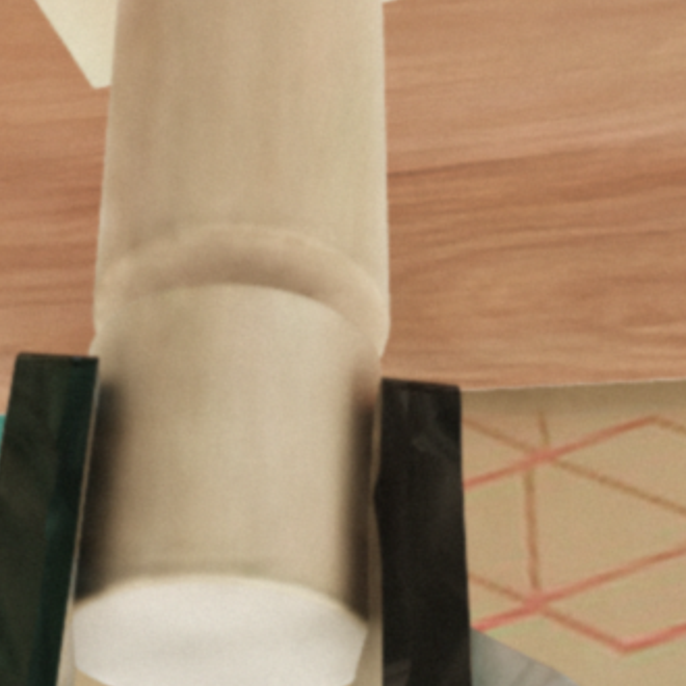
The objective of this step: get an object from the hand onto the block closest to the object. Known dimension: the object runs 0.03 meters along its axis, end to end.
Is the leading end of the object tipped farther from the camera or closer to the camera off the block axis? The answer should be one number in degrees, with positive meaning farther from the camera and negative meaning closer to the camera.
-5

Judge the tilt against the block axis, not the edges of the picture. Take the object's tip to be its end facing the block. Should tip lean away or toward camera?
away

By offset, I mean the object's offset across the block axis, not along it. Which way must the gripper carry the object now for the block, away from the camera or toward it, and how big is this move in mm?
Away from the camera, 6.1 mm.

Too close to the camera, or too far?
Too close.

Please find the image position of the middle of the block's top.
(240, 329)

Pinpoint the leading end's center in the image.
(235, 365)

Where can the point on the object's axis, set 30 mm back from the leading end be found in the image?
(216, 649)

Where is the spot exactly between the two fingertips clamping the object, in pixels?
(233, 420)

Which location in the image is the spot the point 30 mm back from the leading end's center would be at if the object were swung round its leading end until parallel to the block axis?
(218, 635)

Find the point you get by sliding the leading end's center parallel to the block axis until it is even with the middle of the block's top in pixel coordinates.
(239, 291)
